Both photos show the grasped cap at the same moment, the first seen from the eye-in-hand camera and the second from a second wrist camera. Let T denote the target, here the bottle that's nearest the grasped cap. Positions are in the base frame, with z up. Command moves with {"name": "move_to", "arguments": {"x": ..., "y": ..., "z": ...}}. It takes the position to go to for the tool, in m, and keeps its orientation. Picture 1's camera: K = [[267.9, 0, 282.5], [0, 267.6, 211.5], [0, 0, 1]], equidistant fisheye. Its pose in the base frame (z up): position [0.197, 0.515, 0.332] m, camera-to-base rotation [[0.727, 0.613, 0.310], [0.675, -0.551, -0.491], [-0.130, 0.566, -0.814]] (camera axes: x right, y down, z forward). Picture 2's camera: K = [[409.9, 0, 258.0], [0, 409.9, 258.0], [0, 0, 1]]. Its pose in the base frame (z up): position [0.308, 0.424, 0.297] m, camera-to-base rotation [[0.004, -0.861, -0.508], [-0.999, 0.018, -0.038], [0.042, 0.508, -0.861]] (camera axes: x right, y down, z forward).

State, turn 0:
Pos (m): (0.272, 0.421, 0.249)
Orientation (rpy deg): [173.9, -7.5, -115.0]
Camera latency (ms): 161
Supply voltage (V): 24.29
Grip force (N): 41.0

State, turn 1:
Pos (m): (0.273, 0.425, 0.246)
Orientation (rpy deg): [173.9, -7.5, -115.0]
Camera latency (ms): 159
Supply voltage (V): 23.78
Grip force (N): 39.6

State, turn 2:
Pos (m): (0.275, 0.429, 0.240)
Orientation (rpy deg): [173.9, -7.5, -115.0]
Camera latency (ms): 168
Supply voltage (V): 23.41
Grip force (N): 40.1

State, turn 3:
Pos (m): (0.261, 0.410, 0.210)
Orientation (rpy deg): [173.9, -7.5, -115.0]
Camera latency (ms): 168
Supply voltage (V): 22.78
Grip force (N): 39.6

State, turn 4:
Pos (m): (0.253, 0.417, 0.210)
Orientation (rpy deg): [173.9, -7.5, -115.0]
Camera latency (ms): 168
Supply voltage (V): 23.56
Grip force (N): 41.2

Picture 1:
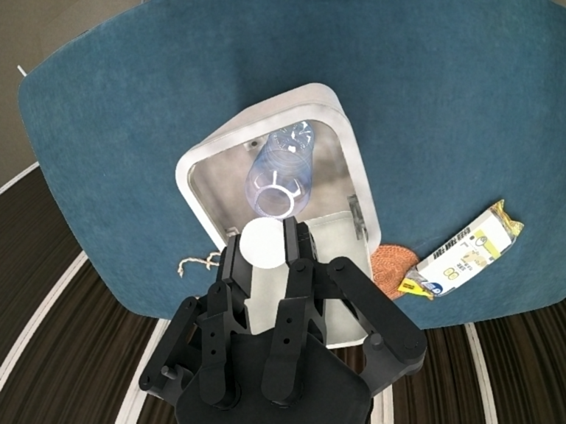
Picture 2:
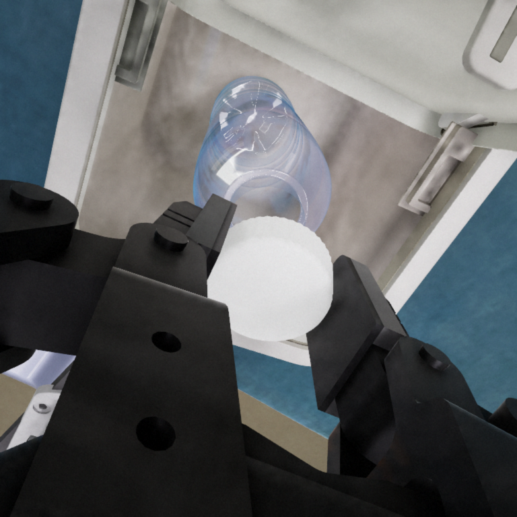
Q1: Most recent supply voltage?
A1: 23.56 V
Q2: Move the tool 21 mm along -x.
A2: {"name": "move_to", "arguments": {"x": 0.232, "y": 0.417, "z": 0.210}}
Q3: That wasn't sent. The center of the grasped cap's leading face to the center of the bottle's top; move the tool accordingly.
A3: {"name": "move_to", "arguments": {"x": 0.251, "y": 0.416, "z": 0.169}}
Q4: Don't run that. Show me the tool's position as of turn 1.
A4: (0.273, 0.425, 0.246)
